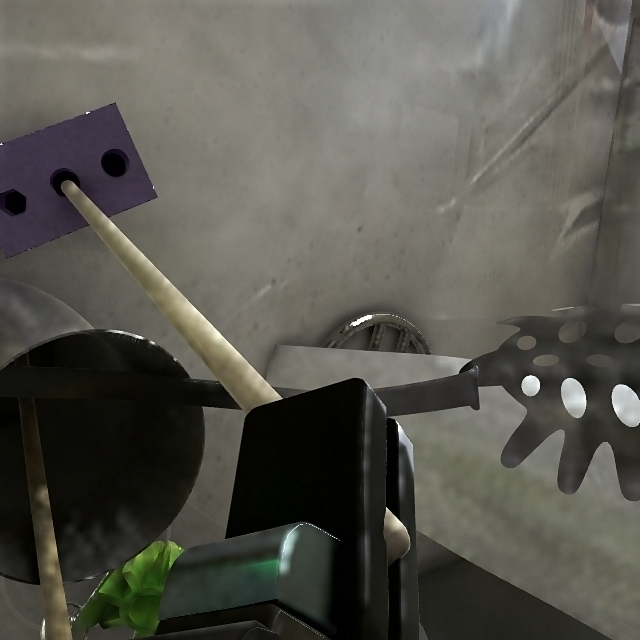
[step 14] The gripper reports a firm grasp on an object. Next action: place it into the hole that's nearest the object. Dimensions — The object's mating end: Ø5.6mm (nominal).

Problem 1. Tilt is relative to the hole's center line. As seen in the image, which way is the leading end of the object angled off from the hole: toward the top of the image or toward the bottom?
top

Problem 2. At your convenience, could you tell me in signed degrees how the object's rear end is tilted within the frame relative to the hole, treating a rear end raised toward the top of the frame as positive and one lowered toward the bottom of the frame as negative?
-13.6°

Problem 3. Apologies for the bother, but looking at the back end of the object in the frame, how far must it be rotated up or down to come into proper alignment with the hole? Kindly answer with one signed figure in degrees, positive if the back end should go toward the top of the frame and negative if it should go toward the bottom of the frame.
+13.6°

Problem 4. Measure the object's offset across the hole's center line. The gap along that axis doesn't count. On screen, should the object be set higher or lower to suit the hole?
higher

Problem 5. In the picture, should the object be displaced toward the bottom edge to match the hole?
No

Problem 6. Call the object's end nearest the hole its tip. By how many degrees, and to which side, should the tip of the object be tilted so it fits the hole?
10.4° to the right

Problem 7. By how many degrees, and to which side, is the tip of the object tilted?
10.4° to the left

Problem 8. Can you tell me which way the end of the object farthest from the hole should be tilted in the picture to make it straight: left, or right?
Left

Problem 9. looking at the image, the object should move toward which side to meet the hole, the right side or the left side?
the left side
